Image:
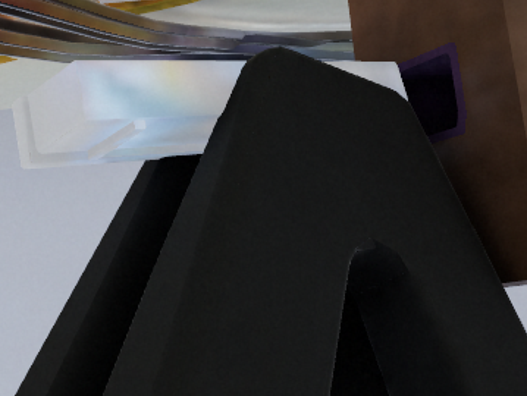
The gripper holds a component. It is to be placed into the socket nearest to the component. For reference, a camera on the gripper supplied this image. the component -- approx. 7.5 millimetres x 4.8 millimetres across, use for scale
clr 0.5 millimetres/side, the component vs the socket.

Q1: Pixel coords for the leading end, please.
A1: (379, 103)
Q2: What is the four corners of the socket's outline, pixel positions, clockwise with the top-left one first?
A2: (389, 76), (449, 51), (460, 125), (398, 145)
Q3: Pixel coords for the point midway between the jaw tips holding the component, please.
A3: (293, 96)
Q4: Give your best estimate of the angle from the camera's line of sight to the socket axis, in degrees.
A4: 54
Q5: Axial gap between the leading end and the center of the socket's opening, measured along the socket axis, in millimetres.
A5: 1.3 mm
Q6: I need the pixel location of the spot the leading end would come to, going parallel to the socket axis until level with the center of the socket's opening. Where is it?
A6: (392, 103)
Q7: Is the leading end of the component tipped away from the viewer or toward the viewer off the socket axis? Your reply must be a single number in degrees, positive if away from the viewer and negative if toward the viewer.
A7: 13
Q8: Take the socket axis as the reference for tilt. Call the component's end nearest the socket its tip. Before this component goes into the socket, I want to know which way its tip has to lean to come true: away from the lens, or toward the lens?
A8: Toward the lens
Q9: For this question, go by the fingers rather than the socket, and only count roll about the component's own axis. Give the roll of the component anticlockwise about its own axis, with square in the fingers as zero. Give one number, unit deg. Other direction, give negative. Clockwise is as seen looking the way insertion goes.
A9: -1
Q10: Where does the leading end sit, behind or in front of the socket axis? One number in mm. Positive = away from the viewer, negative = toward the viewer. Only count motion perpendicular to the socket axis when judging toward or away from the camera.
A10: 4.5
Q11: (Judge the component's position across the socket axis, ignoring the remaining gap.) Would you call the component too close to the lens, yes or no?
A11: No
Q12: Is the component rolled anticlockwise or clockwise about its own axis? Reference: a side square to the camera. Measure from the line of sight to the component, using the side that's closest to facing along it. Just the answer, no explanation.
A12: Anticlockwise
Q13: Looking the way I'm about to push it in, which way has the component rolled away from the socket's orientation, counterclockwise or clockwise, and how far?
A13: Counterclockwise, 9°.
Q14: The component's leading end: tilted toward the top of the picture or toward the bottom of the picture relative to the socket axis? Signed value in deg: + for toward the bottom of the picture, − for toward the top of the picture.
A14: -1
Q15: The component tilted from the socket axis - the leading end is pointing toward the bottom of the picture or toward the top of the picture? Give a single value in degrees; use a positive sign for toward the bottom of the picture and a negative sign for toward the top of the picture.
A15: -1
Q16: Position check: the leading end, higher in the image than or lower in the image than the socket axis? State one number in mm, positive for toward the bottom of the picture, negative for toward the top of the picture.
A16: 0.3
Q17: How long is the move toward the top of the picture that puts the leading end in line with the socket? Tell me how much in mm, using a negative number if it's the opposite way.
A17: 0.3
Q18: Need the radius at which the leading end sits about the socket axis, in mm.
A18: 4.5
